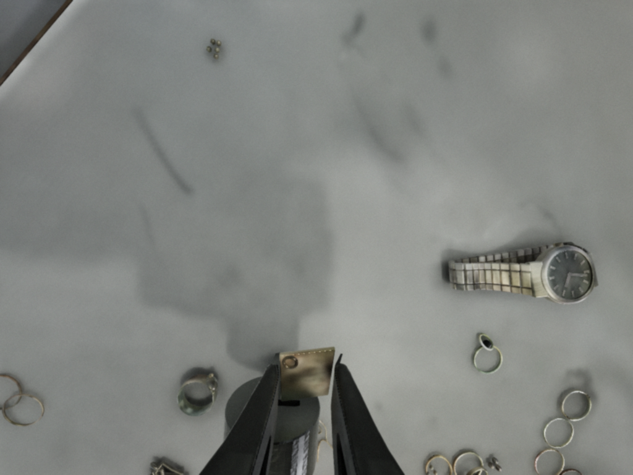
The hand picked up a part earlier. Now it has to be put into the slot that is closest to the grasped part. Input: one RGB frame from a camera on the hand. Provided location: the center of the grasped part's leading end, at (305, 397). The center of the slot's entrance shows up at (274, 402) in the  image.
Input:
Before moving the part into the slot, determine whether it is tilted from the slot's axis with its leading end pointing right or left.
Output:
Right
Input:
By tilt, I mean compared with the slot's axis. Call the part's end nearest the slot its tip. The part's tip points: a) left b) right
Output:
b
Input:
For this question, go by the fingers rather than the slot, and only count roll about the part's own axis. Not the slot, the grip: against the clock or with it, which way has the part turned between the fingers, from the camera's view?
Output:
against
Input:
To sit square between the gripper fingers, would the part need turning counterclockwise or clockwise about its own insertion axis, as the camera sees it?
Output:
Clockwise
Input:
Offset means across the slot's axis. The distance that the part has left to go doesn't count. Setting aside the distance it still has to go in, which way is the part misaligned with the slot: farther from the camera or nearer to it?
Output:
Nearer
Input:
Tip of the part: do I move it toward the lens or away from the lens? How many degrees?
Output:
Toward the lens, 28°
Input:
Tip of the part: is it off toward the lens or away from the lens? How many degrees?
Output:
Away from the lens, 28°
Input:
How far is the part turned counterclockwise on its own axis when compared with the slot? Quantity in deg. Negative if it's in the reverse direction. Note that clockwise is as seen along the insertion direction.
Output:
7
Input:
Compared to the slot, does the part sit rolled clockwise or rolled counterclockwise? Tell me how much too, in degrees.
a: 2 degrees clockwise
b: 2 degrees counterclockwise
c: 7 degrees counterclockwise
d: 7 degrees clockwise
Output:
c
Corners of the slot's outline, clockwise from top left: (249, 398), (300, 400), (299, 406), (247, 404)
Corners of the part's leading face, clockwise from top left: (281, 398), (327, 391), (328, 395), (281, 402)
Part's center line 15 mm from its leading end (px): (304, 375)
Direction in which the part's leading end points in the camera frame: [-0.01, 0.86, 0.52]
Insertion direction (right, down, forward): [-0.08, 1.00, 0.05]
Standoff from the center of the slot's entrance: 7.3 mm
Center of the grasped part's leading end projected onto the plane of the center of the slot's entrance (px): (303, 414)
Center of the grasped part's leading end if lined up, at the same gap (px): (275, 385)
